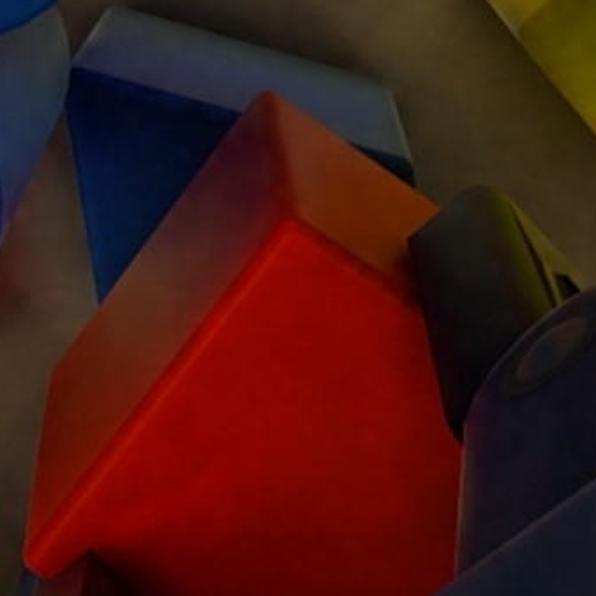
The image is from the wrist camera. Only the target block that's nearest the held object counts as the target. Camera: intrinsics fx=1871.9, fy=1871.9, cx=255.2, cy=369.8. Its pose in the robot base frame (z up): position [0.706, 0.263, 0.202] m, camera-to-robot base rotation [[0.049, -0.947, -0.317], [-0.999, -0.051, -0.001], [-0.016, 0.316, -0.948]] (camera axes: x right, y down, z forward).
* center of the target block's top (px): (268, 292)
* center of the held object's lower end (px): (309, 339)
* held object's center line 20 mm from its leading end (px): (311, 434)
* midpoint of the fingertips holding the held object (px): (361, 467)
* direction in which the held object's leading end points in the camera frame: [0.02, -0.34, 0.94]
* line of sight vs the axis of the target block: 16.1°
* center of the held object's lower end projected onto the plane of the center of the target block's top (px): (307, 292)
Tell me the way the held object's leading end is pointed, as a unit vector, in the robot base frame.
[0.03, 0.00, -1.00]
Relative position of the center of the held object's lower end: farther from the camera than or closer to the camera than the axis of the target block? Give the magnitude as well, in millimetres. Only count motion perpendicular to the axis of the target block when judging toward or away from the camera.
0.0 mm
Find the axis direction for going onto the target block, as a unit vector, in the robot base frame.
[0.00, 0.00, -1.00]
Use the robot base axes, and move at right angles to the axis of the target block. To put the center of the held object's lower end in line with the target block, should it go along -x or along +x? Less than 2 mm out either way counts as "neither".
neither
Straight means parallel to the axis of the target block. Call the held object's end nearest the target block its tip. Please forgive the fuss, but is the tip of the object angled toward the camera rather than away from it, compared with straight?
Yes
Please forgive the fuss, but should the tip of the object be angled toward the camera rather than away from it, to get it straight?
No
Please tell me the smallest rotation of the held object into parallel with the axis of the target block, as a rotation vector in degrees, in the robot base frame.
[0, 2, 0]
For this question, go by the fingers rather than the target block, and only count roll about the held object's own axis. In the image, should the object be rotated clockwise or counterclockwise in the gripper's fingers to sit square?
clockwise
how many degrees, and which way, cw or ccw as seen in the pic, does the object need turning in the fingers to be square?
13.0° cw
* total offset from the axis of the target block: 3.3 mm
